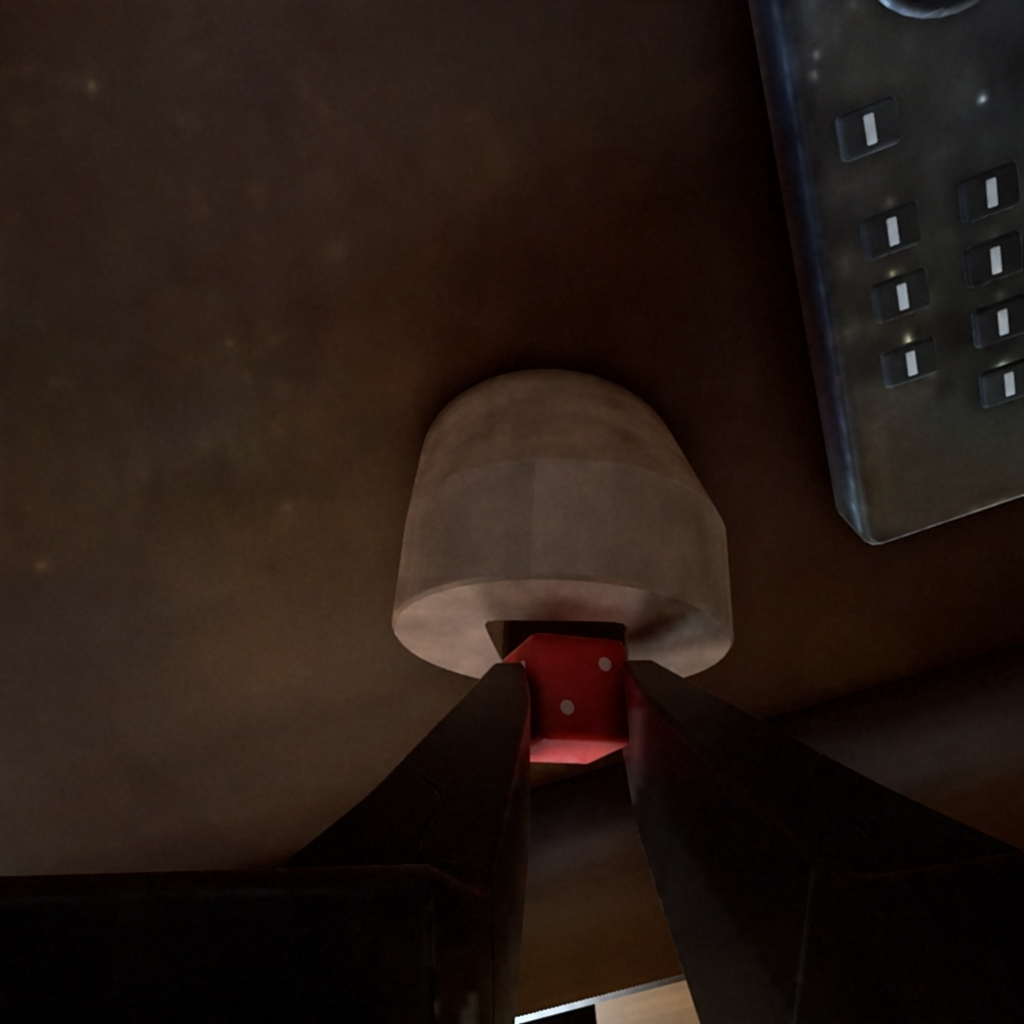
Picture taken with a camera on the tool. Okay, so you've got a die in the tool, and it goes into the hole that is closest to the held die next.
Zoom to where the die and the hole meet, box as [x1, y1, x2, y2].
[400, 540, 670, 810]
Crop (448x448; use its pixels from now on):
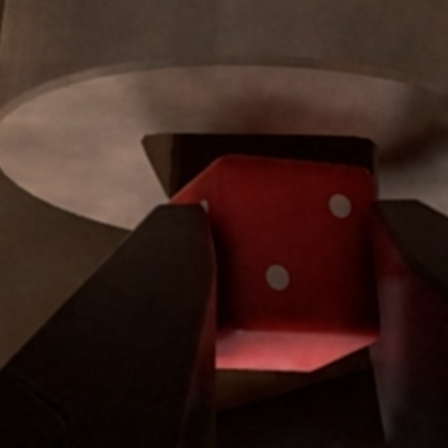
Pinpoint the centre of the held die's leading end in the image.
(264, 182)
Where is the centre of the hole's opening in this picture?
(265, 173)
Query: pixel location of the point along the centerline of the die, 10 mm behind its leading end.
(274, 302)
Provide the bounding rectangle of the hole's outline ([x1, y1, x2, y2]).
[135, 132, 379, 209]
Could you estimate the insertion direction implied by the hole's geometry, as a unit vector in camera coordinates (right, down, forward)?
[0.06, -0.88, 0.47]
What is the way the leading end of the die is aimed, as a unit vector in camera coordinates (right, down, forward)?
[-0.04, -0.87, 0.48]
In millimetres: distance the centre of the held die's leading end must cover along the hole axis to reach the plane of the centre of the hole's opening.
0.9 mm
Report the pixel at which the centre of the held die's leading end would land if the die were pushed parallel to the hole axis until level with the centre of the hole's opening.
(265, 171)
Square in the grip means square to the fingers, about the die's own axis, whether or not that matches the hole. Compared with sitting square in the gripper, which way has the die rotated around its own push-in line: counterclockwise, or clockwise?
It has rotated clockwise, by 20.1 degrees.
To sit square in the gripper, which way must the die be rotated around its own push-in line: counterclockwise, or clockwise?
It must be rotated counterclockwise, by 20.1 degrees.
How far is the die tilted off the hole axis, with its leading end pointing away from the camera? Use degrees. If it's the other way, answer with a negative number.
0.8
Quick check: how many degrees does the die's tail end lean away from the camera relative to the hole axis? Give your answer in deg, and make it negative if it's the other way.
-0.8
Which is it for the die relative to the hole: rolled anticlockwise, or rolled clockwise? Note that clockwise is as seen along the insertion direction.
clockwise
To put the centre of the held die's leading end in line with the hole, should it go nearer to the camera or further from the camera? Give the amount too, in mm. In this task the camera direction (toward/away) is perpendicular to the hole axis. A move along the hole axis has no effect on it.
0.4 mm further
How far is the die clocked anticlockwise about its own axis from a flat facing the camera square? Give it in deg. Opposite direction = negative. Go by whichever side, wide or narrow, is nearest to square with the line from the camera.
-25.9
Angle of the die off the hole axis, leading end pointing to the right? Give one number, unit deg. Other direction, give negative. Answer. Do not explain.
-6.2
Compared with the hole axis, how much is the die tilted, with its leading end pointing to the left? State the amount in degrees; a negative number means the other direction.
6.2
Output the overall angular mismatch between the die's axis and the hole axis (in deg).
6.2
